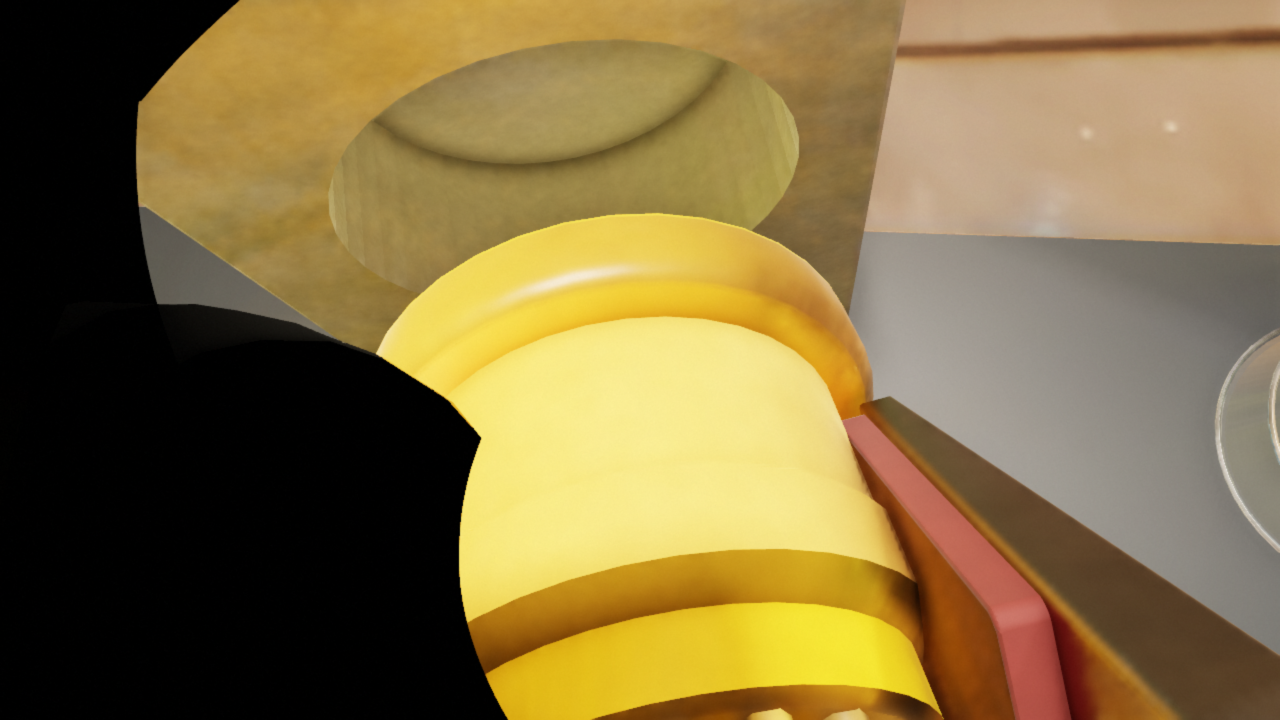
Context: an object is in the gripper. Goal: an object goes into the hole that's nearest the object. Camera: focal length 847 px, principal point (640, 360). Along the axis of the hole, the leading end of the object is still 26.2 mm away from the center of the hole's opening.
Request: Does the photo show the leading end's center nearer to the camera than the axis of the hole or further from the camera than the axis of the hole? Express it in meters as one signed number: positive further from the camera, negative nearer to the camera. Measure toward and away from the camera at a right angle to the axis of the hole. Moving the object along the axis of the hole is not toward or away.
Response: 0.001
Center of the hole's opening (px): (572, 205)
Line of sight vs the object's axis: 50°
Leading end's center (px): (615, 397)
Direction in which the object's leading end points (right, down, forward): [-0.16, -0.72, 0.67]
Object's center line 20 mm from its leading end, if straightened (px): (646, 567)
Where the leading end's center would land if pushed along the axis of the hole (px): (579, 207)
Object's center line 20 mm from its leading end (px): (642, 544)
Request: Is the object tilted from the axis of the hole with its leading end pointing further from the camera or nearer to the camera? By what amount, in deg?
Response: 22° further
